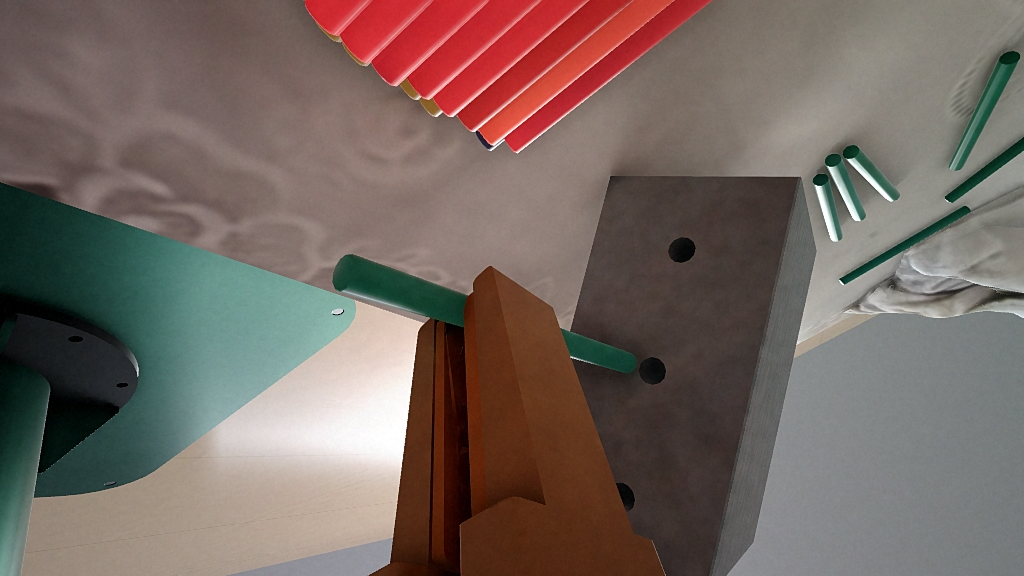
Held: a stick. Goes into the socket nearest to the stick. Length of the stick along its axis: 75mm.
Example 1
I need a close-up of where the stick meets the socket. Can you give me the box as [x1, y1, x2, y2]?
[560, 310, 690, 440]
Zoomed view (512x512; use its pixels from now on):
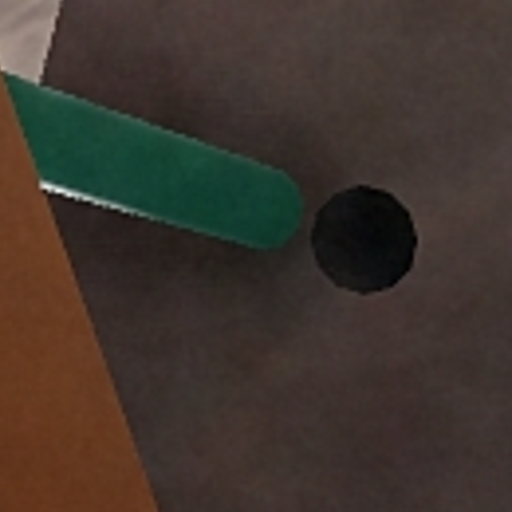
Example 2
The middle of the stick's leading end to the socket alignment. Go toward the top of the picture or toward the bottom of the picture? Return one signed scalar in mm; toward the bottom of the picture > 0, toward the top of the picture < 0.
0.4
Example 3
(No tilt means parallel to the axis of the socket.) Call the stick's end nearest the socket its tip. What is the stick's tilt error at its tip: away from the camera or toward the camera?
The tip is off by 5.5° toward the camera.
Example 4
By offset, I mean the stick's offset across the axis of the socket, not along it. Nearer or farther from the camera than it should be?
farther
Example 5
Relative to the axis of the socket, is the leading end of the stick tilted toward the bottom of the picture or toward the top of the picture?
Down
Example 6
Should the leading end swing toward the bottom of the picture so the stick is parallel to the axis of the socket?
No
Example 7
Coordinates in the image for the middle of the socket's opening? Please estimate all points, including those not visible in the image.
[363, 239]
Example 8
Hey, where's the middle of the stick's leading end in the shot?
[267, 209]
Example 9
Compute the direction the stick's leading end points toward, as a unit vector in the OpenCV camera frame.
[0.65, 0.27, 0.71]
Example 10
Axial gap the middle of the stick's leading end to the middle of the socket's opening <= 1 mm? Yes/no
Yes
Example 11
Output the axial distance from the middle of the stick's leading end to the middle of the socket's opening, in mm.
0.6 mm
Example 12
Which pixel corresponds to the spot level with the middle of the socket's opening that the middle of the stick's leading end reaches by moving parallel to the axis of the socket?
[270, 209]
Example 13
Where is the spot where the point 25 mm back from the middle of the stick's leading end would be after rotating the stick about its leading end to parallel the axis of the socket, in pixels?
[75, 159]
